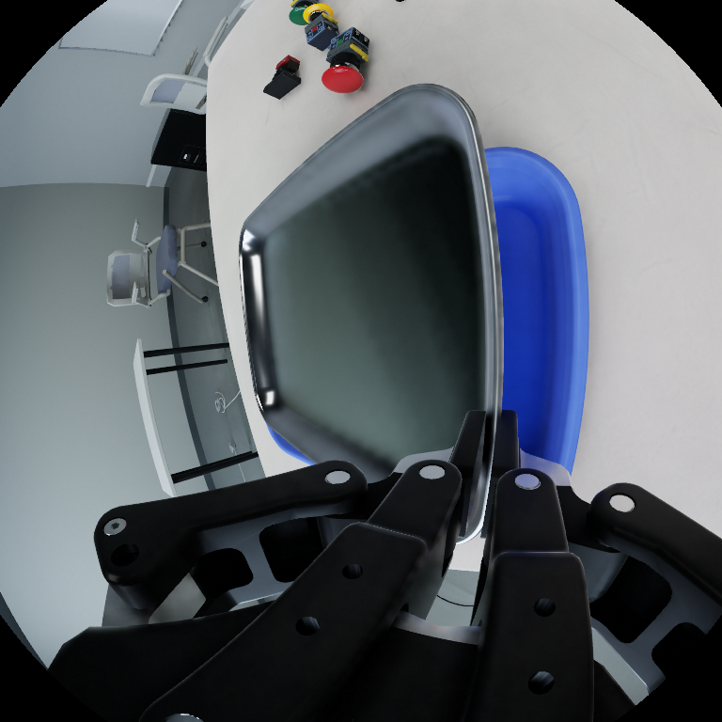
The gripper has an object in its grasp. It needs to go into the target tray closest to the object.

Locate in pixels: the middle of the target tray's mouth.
(356, 345)
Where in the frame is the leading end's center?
(329, 320)
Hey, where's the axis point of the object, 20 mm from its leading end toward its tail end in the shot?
(299, 324)
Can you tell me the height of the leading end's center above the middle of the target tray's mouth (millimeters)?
27.5 mm
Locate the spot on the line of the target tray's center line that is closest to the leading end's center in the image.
(326, 348)
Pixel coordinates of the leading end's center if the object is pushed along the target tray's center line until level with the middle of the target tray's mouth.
(360, 319)
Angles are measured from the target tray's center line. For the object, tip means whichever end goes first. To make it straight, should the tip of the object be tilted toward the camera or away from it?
The tip should be tilted 11° away from the camera.
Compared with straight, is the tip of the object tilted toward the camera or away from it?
The tip is tilted 11° toward the camera.
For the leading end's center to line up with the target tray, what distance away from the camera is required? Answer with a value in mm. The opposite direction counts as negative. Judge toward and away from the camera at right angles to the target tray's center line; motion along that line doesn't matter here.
4.8
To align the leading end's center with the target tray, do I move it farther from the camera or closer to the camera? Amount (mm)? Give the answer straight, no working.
farther, 4.8 mm
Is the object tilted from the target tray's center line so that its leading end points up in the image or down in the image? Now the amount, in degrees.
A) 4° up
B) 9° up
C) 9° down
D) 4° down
A
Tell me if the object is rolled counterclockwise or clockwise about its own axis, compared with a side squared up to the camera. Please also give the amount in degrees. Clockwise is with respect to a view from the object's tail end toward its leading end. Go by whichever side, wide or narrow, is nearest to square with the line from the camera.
clockwise, 4°
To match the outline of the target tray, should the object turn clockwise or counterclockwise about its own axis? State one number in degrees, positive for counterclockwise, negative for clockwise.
1
